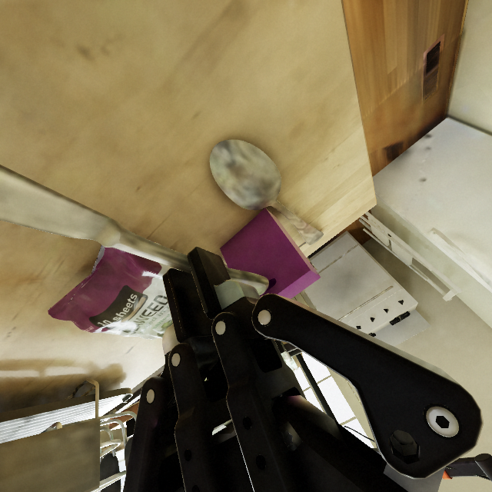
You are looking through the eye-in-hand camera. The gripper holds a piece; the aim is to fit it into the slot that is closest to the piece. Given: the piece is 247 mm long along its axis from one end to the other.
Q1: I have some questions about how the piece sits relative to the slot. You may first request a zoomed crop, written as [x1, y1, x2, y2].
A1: [230, 240, 330, 340]
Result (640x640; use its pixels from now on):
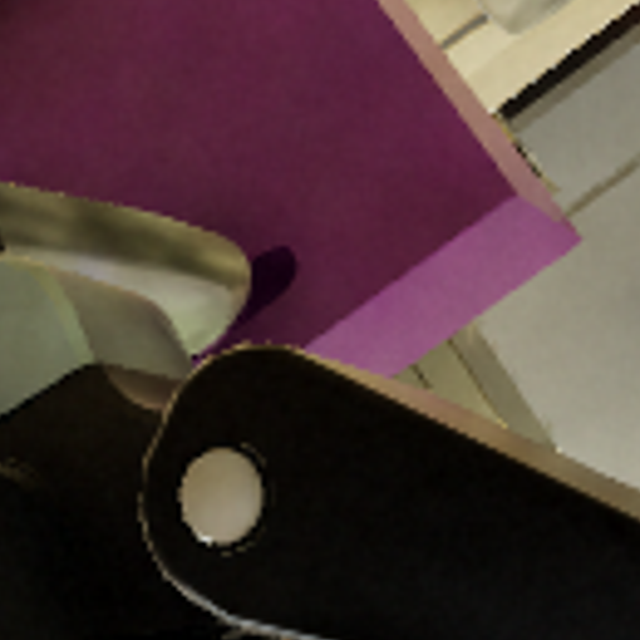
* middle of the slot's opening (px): (214, 317)
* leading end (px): (208, 331)
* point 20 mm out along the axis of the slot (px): (129, 289)
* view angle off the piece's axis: 34 degrees
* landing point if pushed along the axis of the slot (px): (213, 332)

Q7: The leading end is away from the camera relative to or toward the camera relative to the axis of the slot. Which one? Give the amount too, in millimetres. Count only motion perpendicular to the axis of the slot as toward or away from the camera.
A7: toward, 0.6 mm
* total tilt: 3 degrees
